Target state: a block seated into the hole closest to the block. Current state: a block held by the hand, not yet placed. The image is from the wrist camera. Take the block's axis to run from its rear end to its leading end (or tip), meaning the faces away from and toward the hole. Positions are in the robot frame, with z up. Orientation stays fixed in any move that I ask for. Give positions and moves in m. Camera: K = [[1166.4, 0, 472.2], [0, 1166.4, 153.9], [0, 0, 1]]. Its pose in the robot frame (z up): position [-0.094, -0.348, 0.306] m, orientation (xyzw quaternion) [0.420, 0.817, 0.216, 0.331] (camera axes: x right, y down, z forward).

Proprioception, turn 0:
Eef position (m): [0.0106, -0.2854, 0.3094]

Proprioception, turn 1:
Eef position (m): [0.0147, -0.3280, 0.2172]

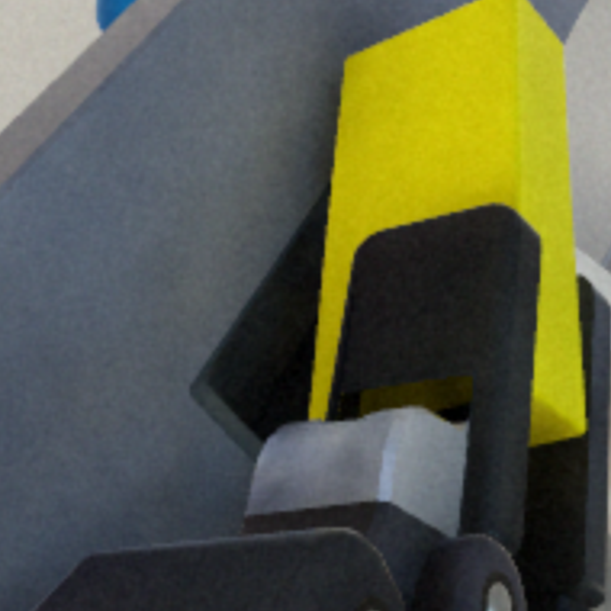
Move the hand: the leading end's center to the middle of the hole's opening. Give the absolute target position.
[0.0219, -0.3274, 0.2113]
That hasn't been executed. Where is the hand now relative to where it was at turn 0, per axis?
[0.0041, -0.0426, -0.0922]
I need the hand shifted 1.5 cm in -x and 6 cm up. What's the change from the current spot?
[-0.0150, 0.0000, 0.0600]
